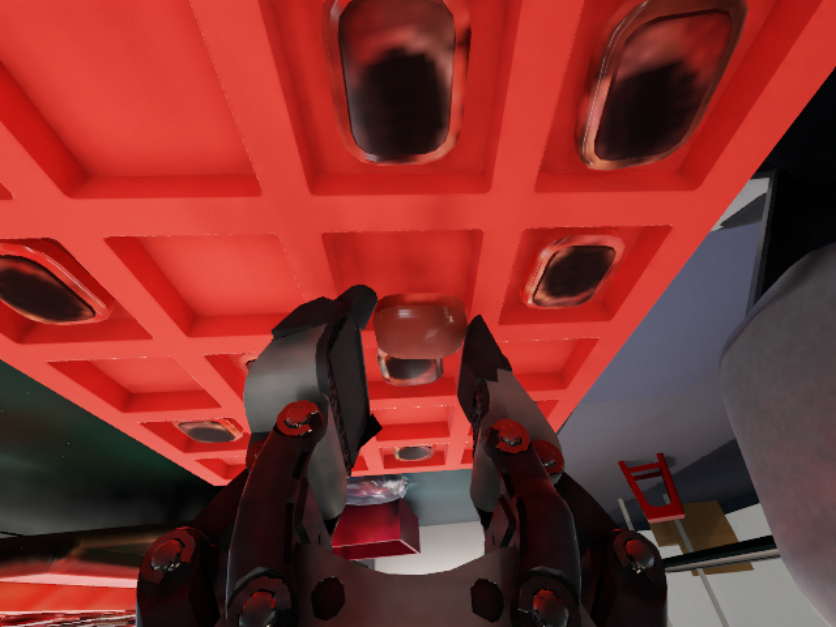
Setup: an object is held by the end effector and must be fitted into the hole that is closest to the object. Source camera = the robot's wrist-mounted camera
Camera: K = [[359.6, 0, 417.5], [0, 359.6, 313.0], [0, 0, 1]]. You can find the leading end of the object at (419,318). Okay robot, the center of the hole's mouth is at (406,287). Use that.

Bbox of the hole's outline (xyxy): [320, 226, 487, 333]
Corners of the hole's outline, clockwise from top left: (320,233), (487,226), (468,327), (346,333)
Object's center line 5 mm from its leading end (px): (419,329)
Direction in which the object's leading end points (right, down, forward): [0.00, -0.86, 0.51]
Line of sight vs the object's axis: 60 degrees
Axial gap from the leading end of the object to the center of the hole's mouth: 7.6 mm
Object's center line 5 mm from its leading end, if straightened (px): (420,328)
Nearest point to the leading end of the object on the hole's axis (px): (407,303)
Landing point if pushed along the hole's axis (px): (418,303)
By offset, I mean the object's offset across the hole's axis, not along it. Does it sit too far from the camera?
Yes.
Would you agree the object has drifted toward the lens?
No
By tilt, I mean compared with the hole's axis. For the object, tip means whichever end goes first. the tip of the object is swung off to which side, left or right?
right
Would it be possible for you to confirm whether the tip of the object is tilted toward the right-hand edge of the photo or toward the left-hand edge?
It is tilted toward the right-hand edge.
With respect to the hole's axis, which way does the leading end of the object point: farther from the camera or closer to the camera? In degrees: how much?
8 degrees closer
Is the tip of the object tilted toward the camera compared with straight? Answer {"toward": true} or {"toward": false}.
{"toward": true}
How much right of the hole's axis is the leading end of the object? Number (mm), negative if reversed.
3.9
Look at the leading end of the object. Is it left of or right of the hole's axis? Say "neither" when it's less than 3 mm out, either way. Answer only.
Right
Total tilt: 10 degrees
